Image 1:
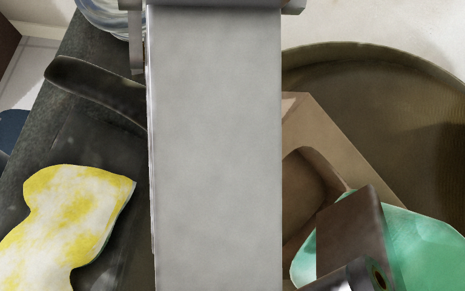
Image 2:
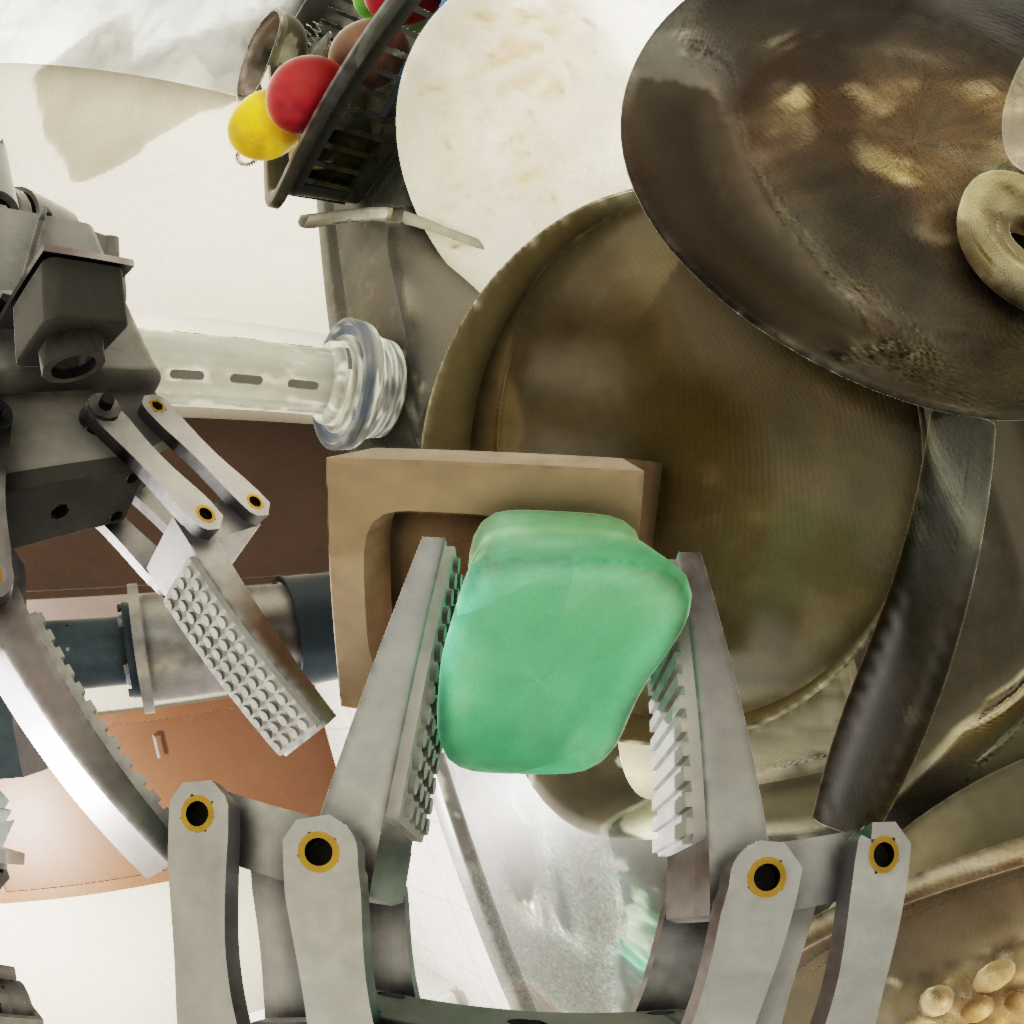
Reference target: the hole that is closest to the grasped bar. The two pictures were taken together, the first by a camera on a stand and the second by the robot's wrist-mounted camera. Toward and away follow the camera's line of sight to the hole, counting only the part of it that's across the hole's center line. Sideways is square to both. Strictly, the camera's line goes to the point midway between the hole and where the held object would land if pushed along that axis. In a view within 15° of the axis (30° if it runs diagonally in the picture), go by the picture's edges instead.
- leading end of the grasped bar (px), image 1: (347, 255)
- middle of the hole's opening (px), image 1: (296, 215)
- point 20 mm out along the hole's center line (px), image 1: (324, 231)
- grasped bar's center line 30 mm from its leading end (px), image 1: (404, 281)
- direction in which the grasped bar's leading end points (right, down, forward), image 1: [-0.40, -0.06, 0.92]
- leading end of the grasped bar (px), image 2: (552, 608)
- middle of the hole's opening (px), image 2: (442, 605)
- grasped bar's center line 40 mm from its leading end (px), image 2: (553, 674)
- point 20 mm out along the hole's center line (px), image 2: (423, 638)
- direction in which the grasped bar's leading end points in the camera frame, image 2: [0.07, -0.09, 0.99]
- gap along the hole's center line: 4 mm
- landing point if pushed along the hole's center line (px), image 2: (551, 602)
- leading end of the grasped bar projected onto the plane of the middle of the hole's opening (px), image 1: (341, 251)

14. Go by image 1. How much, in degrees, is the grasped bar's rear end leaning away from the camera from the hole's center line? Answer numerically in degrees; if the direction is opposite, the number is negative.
1

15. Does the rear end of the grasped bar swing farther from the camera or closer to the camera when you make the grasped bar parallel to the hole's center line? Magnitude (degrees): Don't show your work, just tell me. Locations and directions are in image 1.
closer, 1°

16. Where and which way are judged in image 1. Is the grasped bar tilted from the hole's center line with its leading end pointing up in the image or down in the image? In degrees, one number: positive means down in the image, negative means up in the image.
5

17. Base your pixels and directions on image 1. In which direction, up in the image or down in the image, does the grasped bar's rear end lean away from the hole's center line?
up

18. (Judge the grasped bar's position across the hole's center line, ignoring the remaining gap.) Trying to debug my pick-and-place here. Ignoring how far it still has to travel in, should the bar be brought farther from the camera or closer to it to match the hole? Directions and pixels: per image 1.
Closer

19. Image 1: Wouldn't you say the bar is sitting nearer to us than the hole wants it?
No

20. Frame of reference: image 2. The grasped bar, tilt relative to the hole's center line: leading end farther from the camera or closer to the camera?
farther
